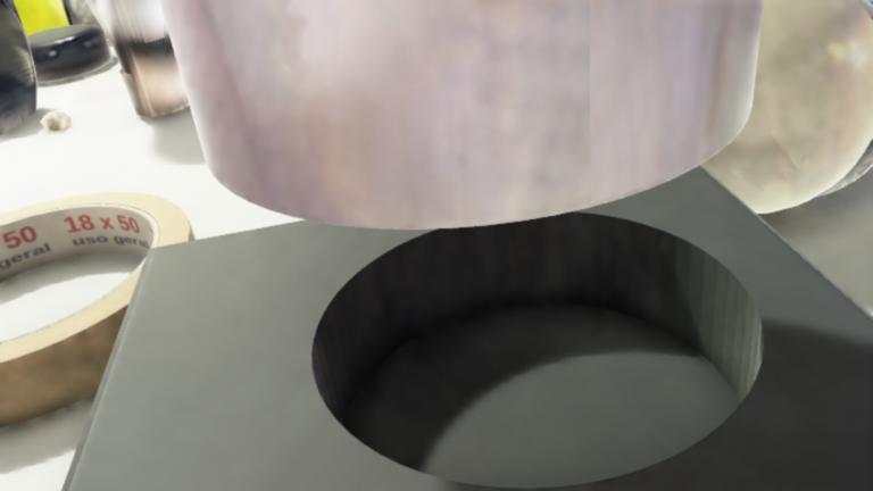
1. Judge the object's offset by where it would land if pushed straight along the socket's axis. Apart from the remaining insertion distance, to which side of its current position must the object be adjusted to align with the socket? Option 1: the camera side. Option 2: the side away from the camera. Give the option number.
2

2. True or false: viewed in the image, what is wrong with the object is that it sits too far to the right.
False

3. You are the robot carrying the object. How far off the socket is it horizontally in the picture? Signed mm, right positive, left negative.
-6.1 mm

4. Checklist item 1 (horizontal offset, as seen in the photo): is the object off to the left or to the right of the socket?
Left
